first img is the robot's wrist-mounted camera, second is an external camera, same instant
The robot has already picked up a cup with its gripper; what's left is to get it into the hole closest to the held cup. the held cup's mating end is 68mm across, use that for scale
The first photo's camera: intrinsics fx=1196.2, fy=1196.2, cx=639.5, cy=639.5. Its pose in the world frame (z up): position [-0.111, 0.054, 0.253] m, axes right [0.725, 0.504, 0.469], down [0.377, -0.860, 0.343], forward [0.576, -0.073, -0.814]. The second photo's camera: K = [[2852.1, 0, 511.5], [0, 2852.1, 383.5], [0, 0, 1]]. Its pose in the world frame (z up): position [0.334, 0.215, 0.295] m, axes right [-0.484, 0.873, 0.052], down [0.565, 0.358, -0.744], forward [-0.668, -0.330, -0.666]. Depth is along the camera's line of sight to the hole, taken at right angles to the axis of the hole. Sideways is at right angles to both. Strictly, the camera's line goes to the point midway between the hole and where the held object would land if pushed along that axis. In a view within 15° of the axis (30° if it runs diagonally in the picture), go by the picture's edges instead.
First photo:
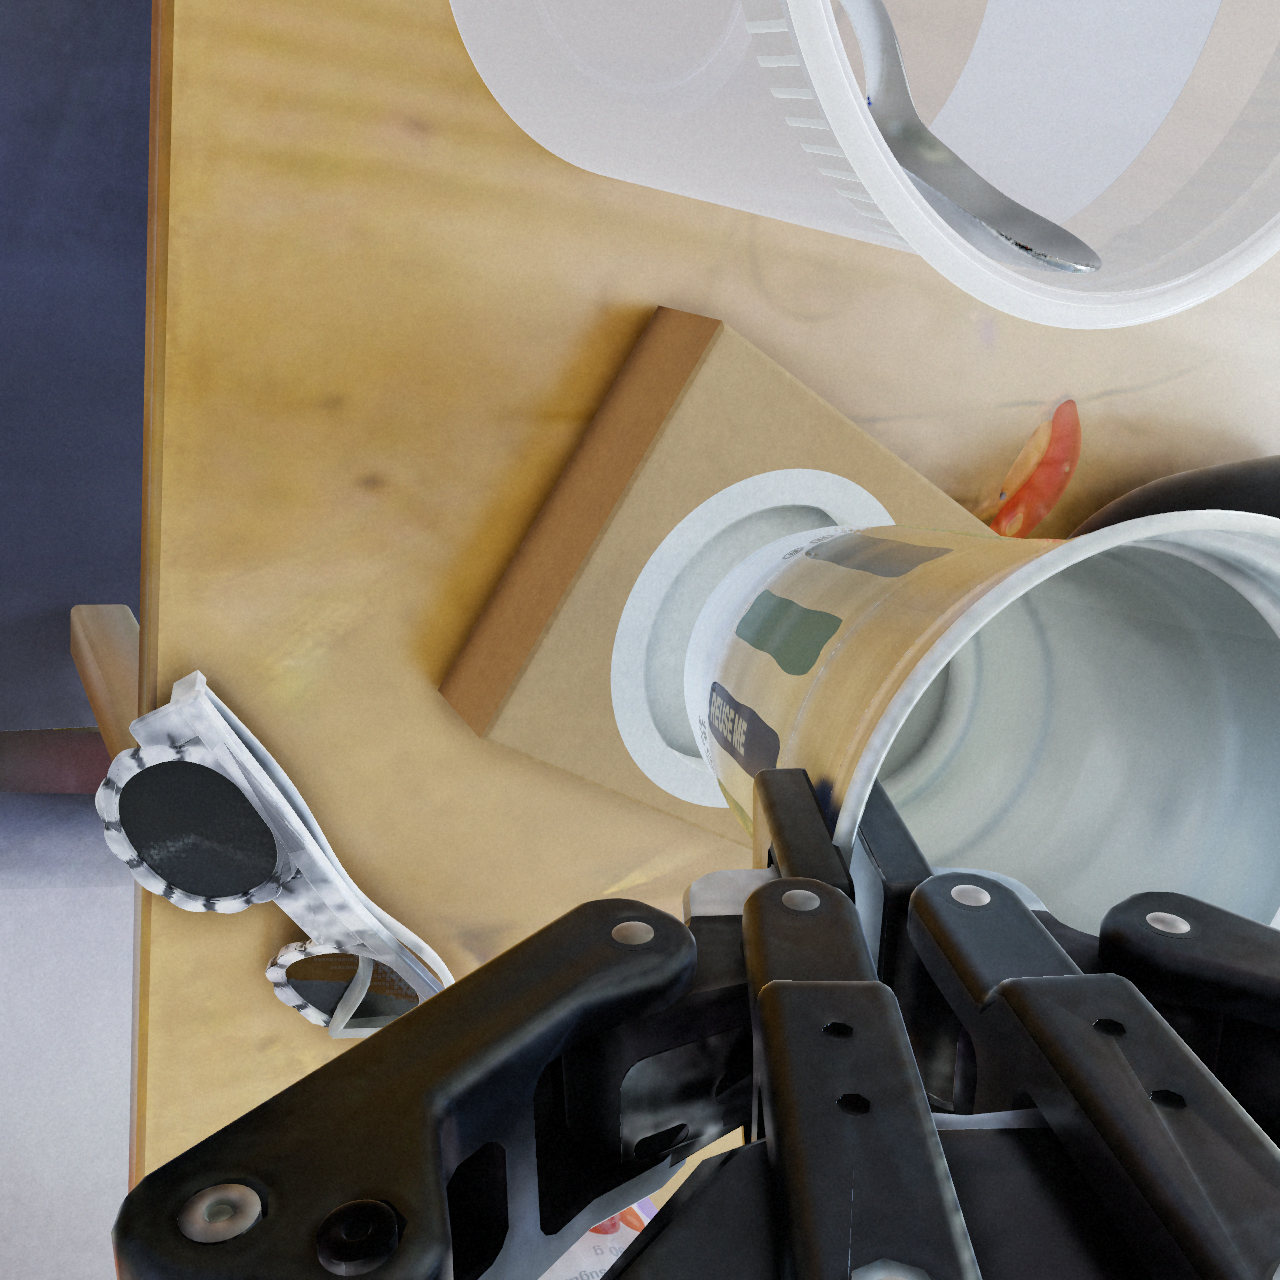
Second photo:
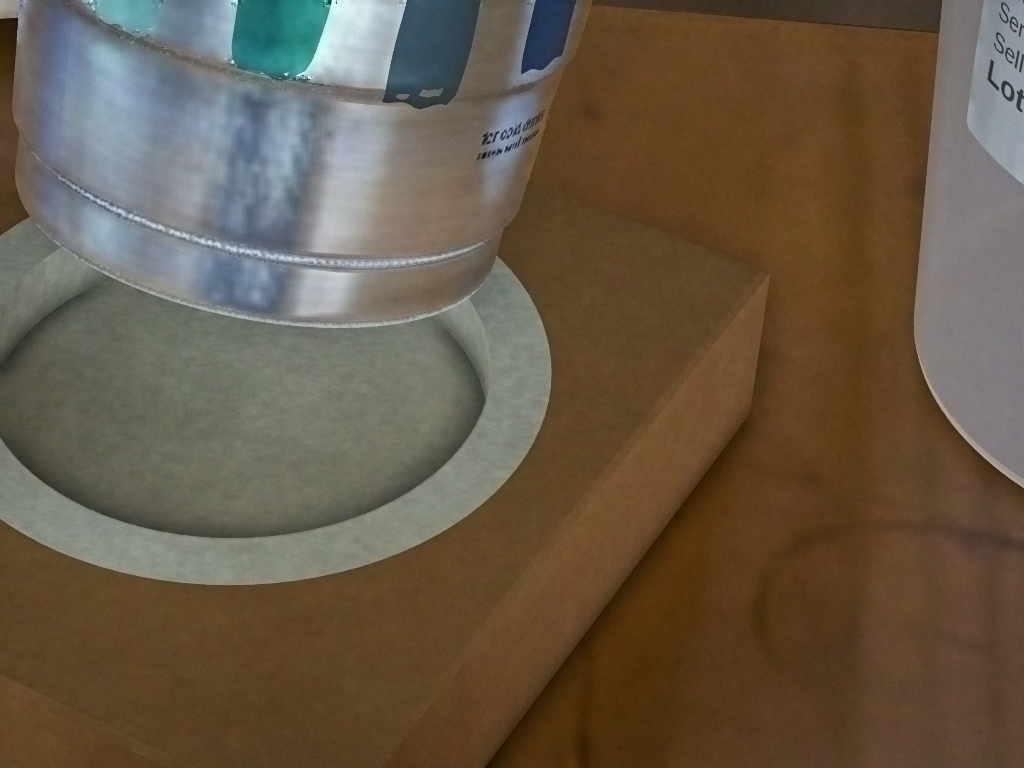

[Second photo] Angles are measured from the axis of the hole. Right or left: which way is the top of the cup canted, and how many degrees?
Right, 10 degrees
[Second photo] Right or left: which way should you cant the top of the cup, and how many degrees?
Left, 10 degrees
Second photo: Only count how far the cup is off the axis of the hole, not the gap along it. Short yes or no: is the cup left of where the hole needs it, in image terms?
No
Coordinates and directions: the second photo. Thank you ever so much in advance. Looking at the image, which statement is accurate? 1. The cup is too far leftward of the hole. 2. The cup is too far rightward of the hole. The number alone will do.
2
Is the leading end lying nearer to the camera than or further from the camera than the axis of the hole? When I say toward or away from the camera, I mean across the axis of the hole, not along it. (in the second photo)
Further
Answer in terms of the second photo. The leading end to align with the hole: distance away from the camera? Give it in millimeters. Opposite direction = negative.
-2.3
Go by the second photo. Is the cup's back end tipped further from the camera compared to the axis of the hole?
Yes
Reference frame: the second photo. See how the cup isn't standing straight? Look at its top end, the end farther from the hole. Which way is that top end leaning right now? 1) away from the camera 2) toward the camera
1
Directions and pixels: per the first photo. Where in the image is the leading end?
(820, 670)
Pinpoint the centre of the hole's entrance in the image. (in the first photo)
(771, 645)
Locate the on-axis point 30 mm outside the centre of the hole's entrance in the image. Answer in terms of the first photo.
(845, 691)
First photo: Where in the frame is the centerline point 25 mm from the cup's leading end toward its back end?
(864, 697)
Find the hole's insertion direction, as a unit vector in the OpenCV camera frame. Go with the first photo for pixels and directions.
[-0.47, -0.34, 0.81]
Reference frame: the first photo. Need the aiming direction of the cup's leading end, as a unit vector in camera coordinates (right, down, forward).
[-0.23, -0.20, 0.95]
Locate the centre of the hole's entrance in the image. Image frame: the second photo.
(237, 358)
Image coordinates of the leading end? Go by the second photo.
(256, 219)
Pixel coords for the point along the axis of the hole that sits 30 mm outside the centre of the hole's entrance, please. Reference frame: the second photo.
(234, 189)
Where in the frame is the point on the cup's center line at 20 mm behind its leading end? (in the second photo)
(282, 83)
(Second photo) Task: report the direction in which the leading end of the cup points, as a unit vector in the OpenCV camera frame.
[-0.21, 0.88, 0.43]
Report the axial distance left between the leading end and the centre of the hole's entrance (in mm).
23.1
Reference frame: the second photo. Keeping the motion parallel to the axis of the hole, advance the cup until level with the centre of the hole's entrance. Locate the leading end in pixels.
(257, 347)
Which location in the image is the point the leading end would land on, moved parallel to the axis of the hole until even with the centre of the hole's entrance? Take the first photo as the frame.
(764, 636)
